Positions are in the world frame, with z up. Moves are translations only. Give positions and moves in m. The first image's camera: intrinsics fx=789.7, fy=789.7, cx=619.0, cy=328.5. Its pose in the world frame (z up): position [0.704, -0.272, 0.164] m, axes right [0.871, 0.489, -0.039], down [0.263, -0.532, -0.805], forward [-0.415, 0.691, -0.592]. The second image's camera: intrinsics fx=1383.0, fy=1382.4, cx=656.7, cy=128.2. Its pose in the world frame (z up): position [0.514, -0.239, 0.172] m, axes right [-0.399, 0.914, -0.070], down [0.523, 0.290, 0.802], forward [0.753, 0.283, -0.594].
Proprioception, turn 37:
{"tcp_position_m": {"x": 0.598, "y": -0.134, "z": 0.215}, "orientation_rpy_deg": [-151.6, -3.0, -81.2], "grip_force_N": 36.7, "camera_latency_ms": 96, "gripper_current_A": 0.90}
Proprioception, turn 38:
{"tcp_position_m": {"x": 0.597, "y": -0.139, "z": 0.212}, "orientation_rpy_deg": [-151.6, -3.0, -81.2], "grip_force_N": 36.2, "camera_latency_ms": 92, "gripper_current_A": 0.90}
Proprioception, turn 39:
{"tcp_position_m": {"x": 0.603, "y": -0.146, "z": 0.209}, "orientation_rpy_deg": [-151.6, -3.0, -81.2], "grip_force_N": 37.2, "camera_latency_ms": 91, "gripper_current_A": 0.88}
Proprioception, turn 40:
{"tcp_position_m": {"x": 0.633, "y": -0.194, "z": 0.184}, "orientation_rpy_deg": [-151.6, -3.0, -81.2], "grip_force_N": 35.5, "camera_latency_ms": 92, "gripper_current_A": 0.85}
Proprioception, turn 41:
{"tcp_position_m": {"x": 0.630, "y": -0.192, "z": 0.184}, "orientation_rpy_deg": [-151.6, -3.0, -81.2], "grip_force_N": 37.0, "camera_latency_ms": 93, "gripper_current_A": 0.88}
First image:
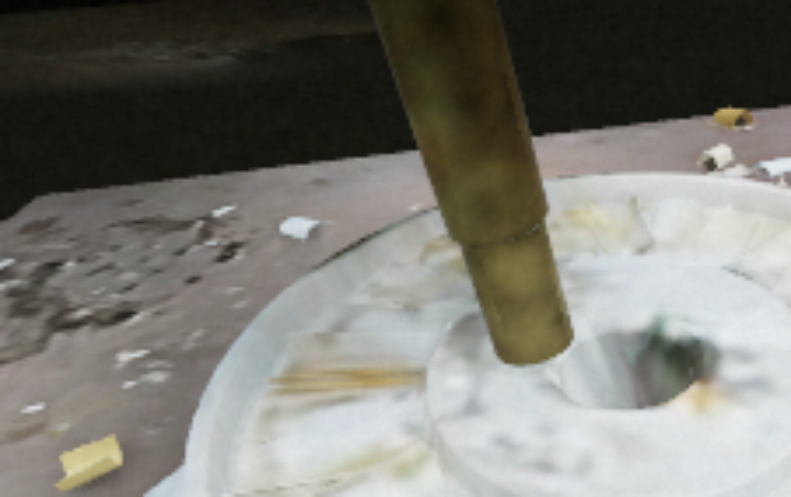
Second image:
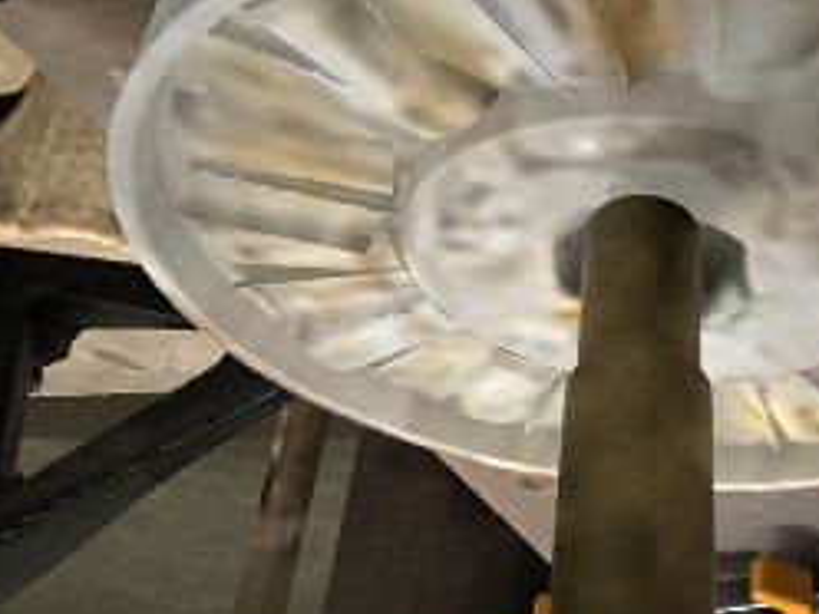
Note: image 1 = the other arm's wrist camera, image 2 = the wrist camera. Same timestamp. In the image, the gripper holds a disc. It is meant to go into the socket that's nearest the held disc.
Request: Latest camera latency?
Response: 93 ms
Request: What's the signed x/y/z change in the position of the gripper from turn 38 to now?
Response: {"x": 0.033, "y": -0.053, "z": -0.028}
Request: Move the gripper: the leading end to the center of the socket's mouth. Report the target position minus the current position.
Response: {"x": 0.012, "y": 0.007, "z": -0.003}
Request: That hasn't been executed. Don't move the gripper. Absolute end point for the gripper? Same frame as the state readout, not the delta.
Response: {"x": 0.630, "y": -0.192, "z": 0.184}
